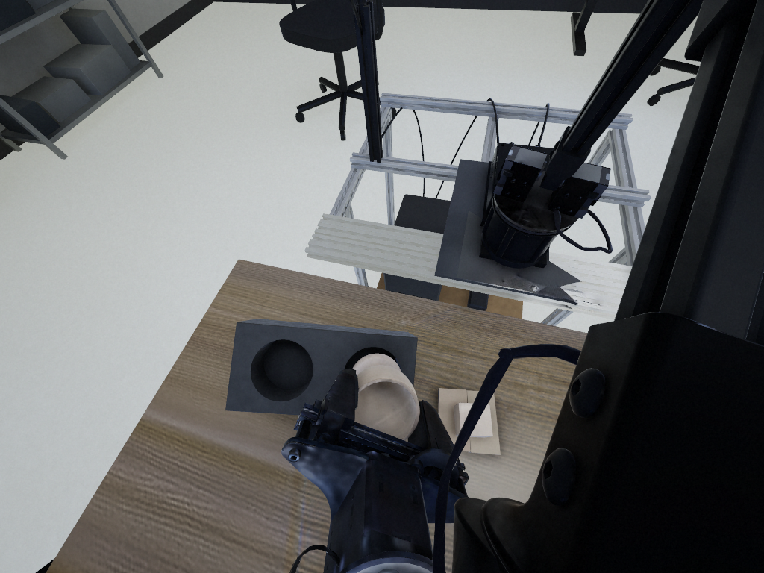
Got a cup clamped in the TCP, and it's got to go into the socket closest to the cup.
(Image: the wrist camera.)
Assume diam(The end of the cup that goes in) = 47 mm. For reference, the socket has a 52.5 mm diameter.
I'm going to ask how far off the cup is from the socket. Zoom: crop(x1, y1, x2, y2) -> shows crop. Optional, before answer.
crop(320, 320, 450, 450)
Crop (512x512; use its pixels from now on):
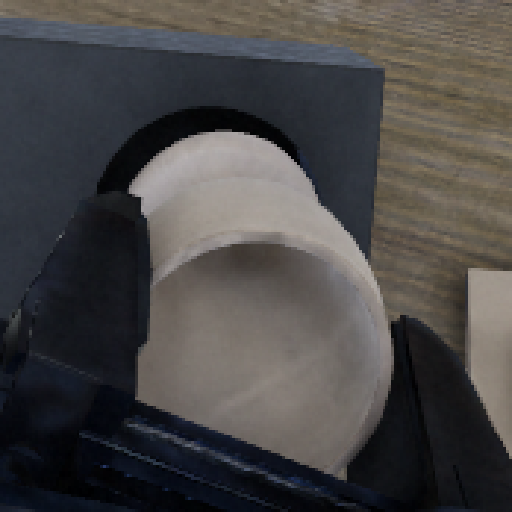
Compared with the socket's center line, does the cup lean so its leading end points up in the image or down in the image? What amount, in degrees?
8 deg up
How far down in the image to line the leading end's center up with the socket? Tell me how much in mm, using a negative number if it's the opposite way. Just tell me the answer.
+3
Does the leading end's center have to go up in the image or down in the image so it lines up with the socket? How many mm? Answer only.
3 mm down
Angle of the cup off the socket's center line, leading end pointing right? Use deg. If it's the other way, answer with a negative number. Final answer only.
-1
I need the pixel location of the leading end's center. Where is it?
(219, 229)
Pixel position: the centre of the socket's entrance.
(208, 225)
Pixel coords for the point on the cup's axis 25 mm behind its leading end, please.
(231, 281)
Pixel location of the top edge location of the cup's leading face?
(221, 129)
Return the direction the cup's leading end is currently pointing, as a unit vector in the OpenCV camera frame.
[-0.11, -0.08, 0.99]
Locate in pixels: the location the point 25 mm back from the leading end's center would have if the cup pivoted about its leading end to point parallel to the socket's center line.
(227, 263)
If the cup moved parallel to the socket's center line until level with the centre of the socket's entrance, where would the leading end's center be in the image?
(216, 213)
